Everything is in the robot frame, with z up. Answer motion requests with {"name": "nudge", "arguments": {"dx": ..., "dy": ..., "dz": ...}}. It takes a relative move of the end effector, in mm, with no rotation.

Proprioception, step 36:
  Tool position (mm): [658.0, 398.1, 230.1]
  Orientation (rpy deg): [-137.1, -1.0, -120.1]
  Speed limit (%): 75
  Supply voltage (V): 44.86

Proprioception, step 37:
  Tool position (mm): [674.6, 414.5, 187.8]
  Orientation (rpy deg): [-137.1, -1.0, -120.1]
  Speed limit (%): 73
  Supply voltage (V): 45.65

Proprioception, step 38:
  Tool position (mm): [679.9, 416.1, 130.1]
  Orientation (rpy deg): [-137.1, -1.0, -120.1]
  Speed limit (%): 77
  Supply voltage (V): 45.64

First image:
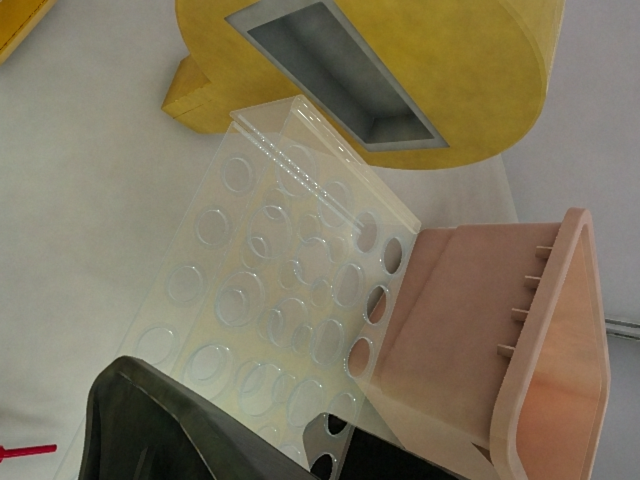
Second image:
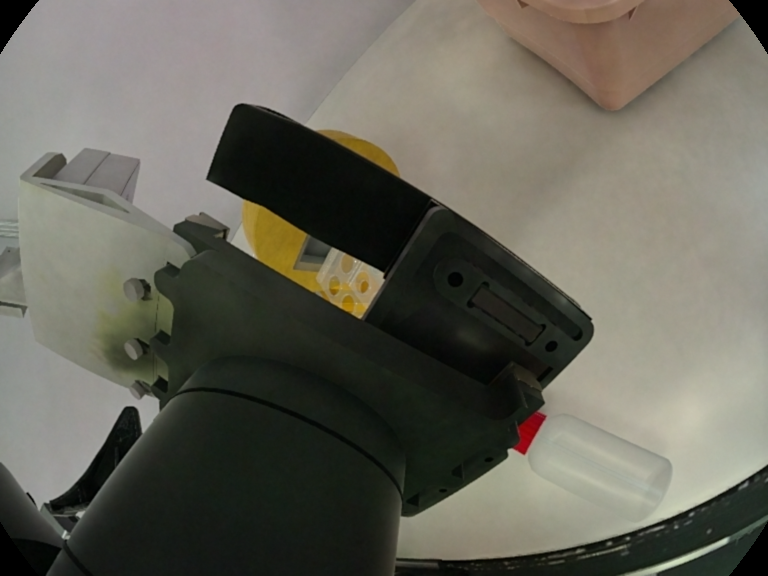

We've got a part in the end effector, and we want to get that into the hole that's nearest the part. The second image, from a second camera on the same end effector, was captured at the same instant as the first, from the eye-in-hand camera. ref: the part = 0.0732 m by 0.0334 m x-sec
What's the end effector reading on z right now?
130.1 mm
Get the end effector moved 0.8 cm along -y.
{"name": "nudge", "arguments": {"dx": 0.0, "dy": -8.0, "dz": 0.0}}
